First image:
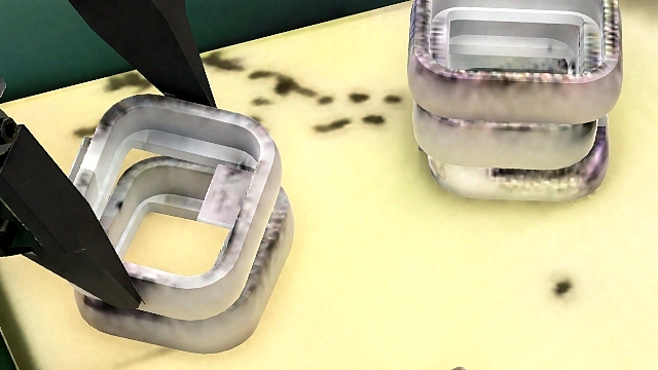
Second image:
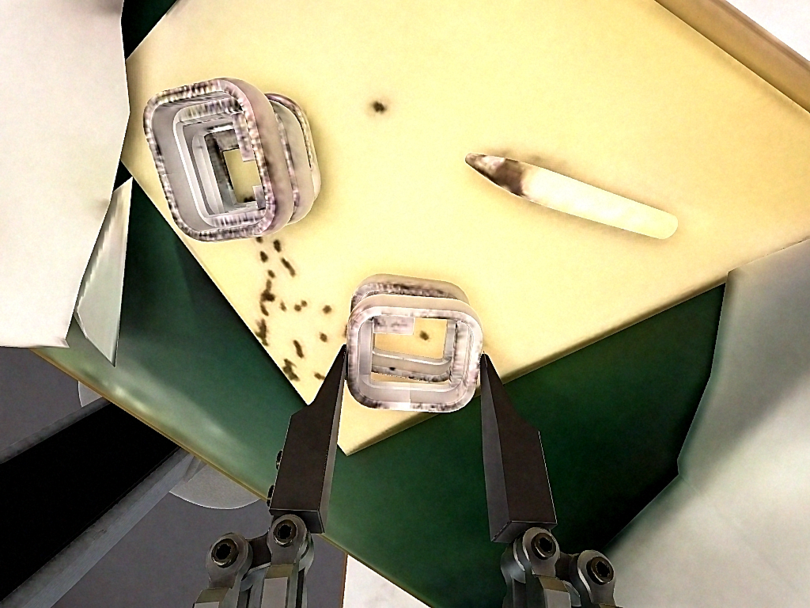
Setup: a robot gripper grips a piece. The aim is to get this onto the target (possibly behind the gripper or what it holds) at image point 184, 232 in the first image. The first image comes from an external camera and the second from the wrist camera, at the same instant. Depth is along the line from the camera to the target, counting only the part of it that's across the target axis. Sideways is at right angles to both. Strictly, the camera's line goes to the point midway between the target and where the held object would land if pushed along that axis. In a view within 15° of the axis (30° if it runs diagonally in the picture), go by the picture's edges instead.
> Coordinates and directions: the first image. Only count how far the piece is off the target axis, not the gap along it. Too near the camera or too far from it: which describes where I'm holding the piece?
Too near the camera.

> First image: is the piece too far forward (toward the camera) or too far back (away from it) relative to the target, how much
too far forward, 4.0 mm

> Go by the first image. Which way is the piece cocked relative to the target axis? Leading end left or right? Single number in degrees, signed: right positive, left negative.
+1.7

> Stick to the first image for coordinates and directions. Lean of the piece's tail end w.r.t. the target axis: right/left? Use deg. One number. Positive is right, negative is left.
-1.7

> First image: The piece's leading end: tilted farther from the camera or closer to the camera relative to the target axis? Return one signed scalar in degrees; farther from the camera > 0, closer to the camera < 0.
+12.8

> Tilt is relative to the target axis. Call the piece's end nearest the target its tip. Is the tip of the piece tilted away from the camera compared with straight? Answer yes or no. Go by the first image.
yes
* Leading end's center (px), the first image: (170, 217)
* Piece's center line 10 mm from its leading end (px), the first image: (167, 192)
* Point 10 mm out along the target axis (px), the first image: (182, 200)
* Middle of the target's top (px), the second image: (405, 334)
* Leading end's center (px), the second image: (412, 348)
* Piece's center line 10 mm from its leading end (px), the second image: (413, 359)
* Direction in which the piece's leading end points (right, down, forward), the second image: [-0.02, -0.31, 0.95]
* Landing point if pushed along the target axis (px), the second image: (416, 338)
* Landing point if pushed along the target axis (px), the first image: (172, 245)

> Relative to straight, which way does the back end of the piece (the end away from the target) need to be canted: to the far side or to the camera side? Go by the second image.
Far side

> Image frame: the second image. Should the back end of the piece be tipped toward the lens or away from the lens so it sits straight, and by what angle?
Away from the lens, 6.7°

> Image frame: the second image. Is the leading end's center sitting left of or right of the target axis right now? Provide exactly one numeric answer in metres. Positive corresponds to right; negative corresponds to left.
+0.0049

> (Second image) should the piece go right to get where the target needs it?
no
